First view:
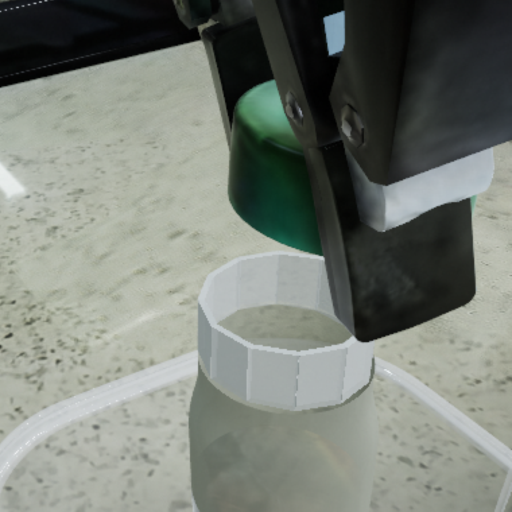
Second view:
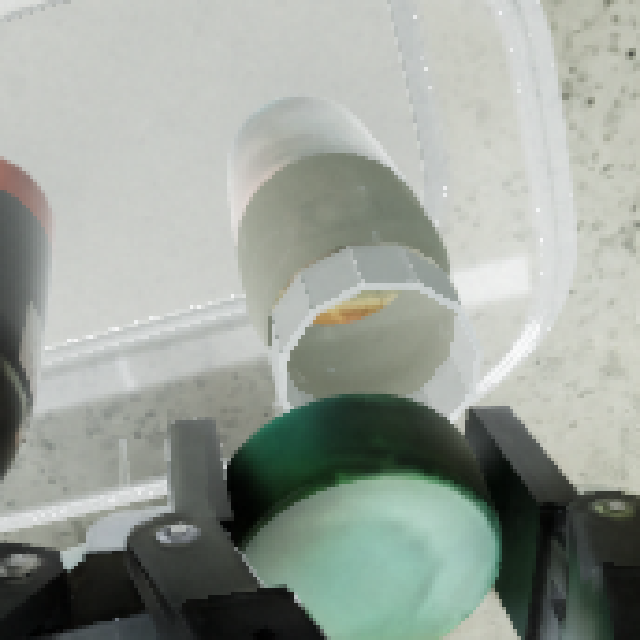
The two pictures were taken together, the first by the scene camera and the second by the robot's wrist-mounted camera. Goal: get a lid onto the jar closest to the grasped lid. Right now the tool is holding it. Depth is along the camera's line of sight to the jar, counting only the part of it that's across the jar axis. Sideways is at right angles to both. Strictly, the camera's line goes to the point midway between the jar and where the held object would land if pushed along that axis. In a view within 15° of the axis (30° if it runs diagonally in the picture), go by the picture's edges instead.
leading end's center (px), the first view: [345, 204]
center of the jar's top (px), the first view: [288, 299]
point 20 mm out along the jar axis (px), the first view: [293, 215]
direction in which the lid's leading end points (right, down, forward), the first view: [0.02, 0.86, 0.52]
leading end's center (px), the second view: [345, 499]
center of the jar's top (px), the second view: [381, 374]
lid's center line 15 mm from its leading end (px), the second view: [361, 568]
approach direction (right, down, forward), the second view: [0.00, -0.59, 0.81]
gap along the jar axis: 27 mm
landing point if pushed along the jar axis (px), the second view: [320, 401]
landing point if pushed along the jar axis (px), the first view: [333, 324]
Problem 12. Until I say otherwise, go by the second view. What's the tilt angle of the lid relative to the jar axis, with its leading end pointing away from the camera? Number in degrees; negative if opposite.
-3
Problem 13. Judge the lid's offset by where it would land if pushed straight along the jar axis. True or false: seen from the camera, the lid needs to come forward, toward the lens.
True
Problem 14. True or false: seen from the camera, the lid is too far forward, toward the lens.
False
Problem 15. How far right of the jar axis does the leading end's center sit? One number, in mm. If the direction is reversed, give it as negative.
-12
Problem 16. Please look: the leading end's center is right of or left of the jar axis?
left
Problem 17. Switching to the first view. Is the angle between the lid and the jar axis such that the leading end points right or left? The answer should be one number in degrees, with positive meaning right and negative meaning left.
-2
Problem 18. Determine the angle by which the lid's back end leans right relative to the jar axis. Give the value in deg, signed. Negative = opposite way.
+2
